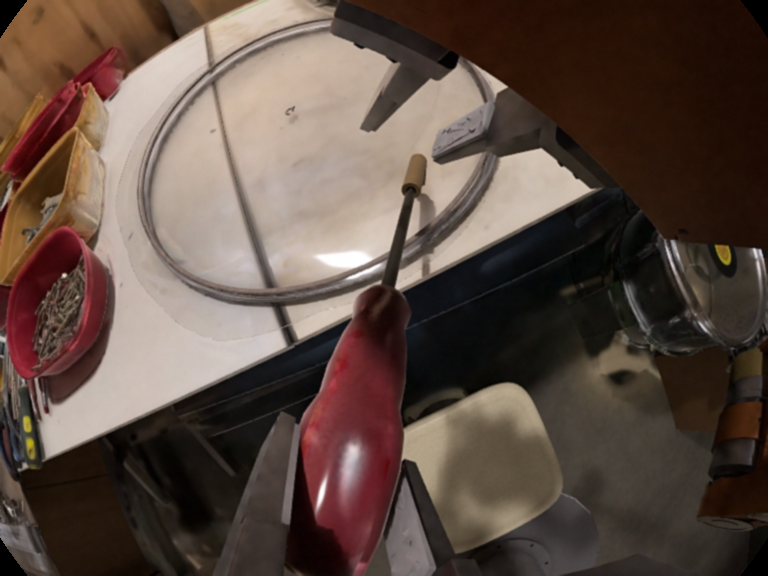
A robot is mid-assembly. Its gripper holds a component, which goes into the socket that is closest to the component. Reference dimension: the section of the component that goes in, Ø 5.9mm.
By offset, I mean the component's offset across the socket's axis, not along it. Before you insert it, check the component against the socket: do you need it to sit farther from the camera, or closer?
Farther

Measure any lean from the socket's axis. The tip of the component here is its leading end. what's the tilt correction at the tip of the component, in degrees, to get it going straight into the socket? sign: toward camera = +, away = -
+7°
